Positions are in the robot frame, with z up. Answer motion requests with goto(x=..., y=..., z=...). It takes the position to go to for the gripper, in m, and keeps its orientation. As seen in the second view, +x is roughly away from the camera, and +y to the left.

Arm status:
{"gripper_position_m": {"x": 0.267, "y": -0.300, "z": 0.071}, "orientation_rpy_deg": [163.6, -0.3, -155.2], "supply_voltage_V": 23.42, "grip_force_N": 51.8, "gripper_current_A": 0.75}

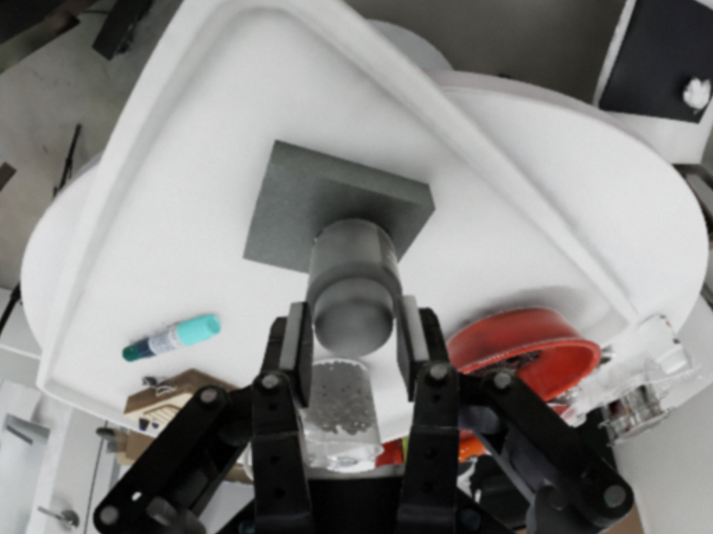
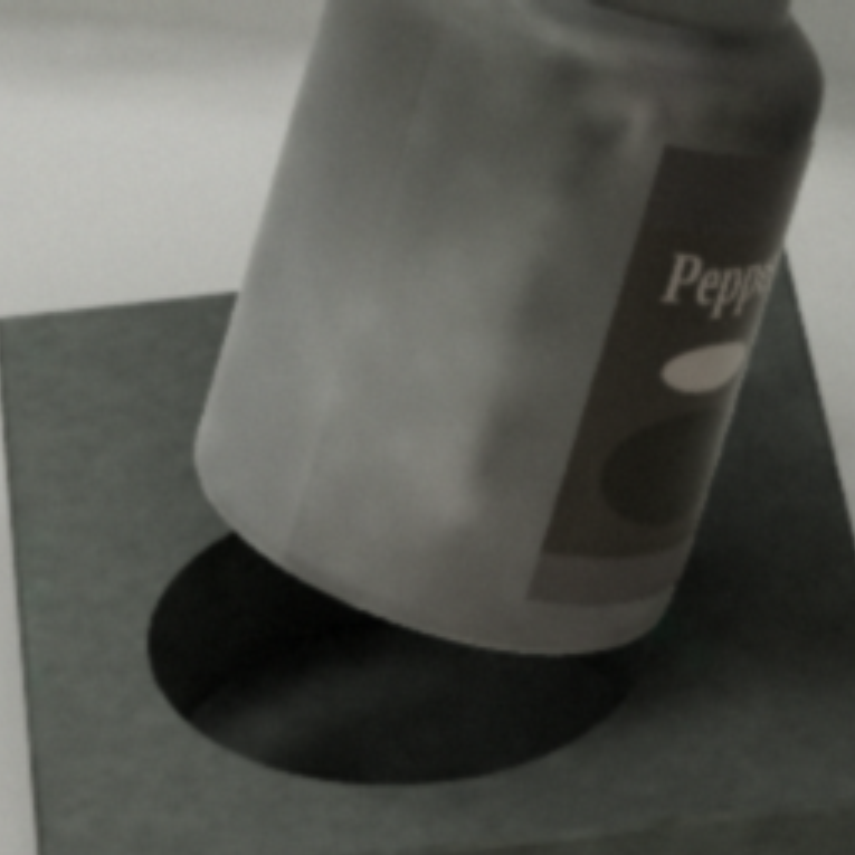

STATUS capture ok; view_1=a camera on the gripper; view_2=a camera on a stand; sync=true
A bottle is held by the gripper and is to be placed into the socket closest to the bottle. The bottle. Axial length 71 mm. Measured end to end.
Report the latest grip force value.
51.8 N

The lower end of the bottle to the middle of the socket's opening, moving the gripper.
goto(x=0.265, y=-0.297, z=0.063)
